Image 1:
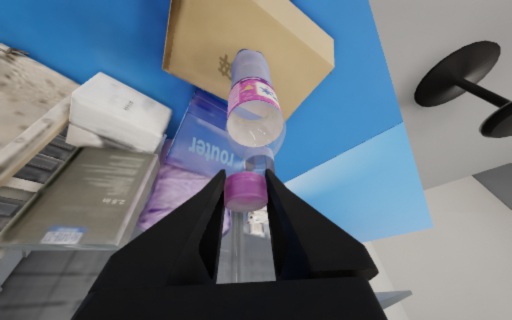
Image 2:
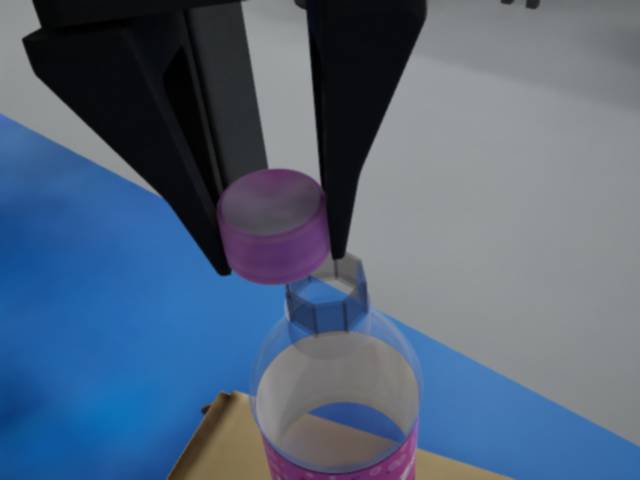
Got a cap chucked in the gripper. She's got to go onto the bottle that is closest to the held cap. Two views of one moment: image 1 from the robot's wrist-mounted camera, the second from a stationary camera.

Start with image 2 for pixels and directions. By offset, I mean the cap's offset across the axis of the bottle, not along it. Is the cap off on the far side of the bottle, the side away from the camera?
Yes

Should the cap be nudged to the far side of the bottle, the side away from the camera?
No

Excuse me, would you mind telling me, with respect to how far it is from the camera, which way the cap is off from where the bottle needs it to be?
Too far from the camera

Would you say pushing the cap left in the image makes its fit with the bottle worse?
Yes

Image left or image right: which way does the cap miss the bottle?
Image left

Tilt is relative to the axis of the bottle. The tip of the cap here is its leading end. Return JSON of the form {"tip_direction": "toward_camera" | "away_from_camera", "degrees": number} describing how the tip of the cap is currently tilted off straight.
{"tip_direction": "away_from_camera", "degrees": 2}

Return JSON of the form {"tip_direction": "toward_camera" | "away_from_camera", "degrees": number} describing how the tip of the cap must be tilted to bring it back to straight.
{"tip_direction": "toward_camera", "degrees": 2}

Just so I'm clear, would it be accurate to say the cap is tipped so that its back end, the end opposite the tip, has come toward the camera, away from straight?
Yes
